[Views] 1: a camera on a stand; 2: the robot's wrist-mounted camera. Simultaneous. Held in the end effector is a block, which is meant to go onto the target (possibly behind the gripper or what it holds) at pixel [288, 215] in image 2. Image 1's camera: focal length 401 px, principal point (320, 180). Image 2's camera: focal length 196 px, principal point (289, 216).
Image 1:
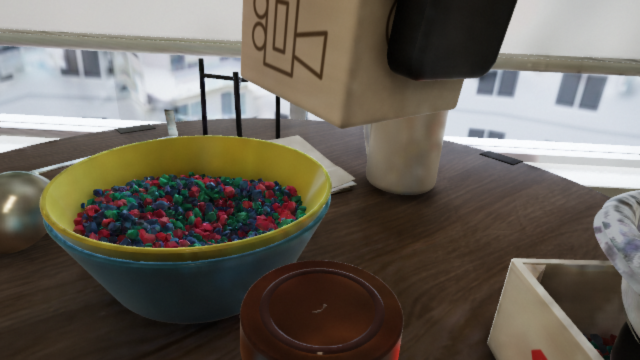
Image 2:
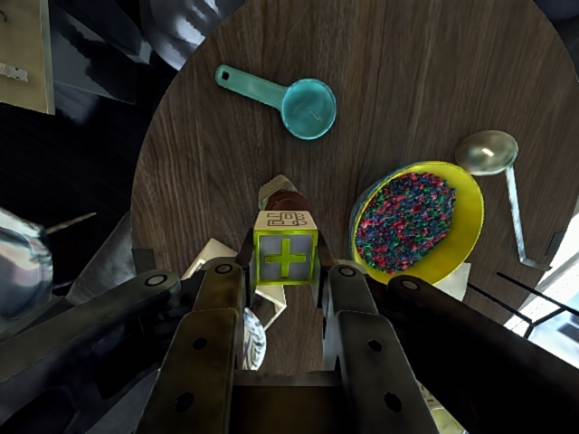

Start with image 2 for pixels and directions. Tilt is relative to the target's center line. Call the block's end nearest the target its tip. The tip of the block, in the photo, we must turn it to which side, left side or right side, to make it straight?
left
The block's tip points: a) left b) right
b
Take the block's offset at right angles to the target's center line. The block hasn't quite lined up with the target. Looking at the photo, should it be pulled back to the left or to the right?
It should be pulled back to the right.
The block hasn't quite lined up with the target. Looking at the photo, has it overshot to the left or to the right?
It has overshot to the left.
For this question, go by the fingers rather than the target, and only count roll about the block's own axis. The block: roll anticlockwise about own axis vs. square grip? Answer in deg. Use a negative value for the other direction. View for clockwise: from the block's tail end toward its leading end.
1.6
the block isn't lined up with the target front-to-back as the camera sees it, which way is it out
forward, toward the camera
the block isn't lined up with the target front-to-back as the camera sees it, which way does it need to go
back, away from the camera
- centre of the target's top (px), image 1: (322, 304)
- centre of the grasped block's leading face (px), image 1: (347, 94)
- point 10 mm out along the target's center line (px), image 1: (324, 274)
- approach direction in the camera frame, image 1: [-0.05, 0.92, 0.40]
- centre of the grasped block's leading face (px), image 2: (284, 233)
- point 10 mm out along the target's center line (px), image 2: (289, 219)
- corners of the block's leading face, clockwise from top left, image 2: (259, 210), (309, 210), (306, 255), (260, 255)
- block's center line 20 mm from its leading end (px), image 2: (284, 249)
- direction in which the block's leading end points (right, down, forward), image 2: [-0.04, -0.31, 0.95]
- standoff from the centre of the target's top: 61 mm
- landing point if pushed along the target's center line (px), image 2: (276, 207)
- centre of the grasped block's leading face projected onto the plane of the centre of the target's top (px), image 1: (327, 340)
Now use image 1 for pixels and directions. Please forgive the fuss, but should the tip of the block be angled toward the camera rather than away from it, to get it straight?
Yes
